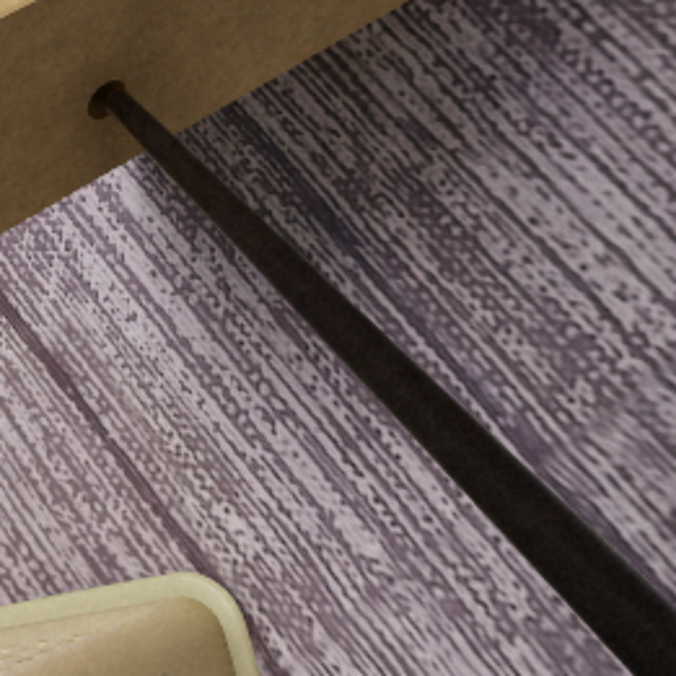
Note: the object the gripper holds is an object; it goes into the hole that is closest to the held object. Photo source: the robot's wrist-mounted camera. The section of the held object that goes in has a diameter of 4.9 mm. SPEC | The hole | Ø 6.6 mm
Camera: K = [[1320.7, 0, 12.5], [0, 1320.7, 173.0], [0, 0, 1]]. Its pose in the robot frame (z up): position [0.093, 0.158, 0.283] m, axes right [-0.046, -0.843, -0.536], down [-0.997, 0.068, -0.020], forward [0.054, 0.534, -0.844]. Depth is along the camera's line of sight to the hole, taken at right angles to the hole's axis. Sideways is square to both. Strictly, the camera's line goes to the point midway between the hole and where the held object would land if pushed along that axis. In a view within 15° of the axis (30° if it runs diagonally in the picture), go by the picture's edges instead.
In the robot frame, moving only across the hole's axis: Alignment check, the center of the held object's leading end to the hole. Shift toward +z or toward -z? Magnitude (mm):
-z, 0.1 mm
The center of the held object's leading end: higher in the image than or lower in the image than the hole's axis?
Higher
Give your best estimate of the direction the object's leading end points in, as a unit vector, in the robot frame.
[0.56, 0.71, -0.44]
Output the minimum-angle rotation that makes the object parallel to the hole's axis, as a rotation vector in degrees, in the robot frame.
[10, -10, -3]
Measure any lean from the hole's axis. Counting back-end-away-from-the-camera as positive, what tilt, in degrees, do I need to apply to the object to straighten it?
14 degrees
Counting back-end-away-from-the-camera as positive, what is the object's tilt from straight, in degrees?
-14 degrees
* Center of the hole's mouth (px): [106, 99]
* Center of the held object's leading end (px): [115, 98]
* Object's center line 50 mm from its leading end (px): [320, 304]
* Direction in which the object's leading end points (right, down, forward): [-0.39, -0.50, 0.78]
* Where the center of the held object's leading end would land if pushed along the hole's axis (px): [110, 93]
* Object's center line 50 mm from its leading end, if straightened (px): [369, 334]
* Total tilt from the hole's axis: 14°
